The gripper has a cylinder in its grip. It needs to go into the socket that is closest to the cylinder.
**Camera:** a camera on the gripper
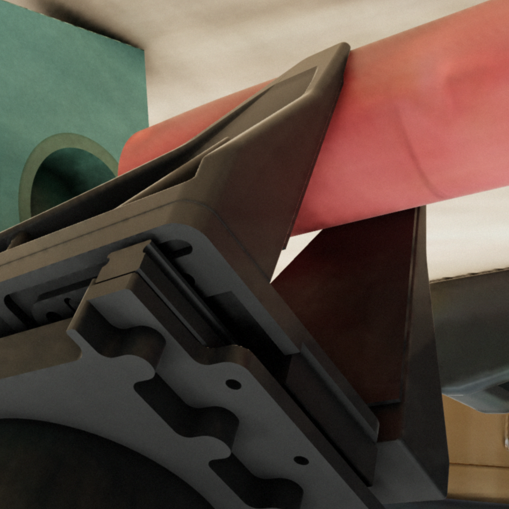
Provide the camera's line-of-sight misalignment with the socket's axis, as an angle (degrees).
44

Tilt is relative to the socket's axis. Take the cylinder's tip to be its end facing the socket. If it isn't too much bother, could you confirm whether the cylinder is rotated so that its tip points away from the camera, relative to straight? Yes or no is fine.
No

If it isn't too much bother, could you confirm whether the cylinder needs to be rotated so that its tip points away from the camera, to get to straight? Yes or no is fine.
Yes

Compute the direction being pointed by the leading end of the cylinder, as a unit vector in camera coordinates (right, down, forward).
[-0.77, 0.22, 0.60]

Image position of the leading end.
(161, 196)

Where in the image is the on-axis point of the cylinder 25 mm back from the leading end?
(233, 175)

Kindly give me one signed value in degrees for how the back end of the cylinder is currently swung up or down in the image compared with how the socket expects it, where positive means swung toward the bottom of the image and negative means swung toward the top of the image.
-2°

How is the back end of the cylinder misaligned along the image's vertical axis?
Tilted up

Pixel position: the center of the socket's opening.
(83, 217)

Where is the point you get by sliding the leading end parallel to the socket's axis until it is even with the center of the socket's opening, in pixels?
(79, 217)

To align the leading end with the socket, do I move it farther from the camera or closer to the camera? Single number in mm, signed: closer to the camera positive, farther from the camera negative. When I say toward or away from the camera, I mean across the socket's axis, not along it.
-2

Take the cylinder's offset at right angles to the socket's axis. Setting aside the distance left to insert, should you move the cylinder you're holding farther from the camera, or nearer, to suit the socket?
Farther
